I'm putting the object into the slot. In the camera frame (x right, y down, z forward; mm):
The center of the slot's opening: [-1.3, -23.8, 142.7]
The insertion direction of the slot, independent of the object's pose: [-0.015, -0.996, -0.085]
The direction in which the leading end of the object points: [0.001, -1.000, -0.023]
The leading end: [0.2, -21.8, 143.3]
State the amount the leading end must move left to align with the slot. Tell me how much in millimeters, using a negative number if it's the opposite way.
1.5
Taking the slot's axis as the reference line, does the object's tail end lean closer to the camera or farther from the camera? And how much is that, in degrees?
closer, 3.5°
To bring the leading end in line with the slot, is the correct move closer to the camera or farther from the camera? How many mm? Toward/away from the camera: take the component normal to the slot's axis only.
closer, 0.4 mm
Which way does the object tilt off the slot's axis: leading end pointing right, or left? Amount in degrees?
right, 0.9°
